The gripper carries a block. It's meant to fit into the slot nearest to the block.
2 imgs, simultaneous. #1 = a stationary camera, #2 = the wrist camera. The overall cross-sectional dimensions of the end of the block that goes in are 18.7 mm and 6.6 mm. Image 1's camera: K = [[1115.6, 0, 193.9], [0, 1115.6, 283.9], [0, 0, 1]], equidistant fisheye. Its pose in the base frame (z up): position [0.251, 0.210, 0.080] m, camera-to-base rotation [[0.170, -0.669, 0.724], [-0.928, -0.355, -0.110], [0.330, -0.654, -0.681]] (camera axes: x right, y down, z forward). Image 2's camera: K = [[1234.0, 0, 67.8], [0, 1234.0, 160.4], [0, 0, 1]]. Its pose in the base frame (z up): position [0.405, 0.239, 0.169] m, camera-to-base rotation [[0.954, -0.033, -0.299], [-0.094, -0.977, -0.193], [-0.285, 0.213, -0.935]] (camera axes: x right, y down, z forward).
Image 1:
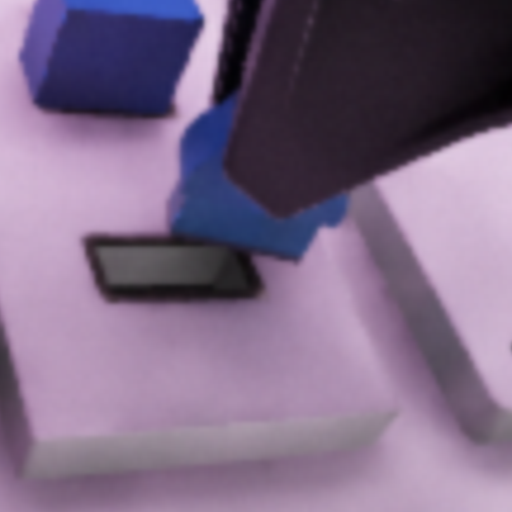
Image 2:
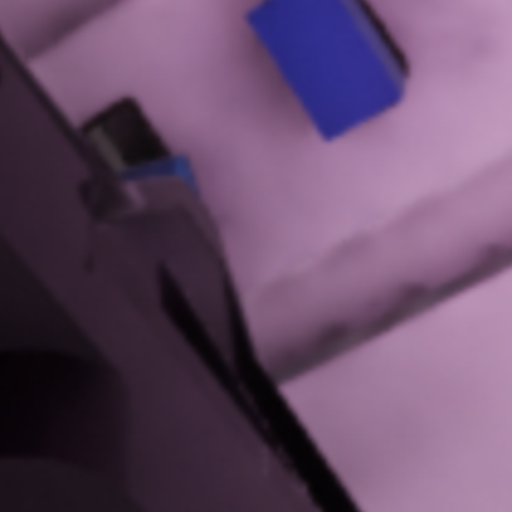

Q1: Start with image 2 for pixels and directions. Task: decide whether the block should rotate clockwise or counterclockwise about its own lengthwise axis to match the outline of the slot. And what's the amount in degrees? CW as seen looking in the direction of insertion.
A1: Counterclockwise, 15°

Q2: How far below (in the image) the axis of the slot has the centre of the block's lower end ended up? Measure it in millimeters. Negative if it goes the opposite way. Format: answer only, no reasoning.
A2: 5

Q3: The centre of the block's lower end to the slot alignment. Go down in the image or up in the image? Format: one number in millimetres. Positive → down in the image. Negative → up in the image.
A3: -5

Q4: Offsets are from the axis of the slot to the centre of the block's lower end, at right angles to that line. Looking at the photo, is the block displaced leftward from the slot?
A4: No

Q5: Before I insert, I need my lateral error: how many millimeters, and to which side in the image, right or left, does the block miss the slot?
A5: 8 mm, right
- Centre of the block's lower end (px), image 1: [233, 232]
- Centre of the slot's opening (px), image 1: [175, 266]
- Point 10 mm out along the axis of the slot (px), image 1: [201, 213]
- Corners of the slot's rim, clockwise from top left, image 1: [93, 242], [234, 242], [255, 290], [110, 293]
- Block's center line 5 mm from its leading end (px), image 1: [246, 207]
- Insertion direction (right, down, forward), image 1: [-0.33, 0.65, 0.68]
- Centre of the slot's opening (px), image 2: [141, 174]
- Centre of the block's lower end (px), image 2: [185, 214]
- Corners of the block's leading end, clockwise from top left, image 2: [147, 163], [186, 152], [222, 264], [183, 274]
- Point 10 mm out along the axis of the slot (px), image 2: [126, 189]
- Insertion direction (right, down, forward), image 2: [0.29, -0.21, 0.93]
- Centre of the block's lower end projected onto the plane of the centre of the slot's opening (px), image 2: [188, 209]
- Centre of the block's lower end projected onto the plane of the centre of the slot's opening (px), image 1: [225, 247]

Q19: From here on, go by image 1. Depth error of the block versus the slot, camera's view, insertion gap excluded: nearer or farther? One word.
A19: farther

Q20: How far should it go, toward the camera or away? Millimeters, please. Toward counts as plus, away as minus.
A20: +8 mm
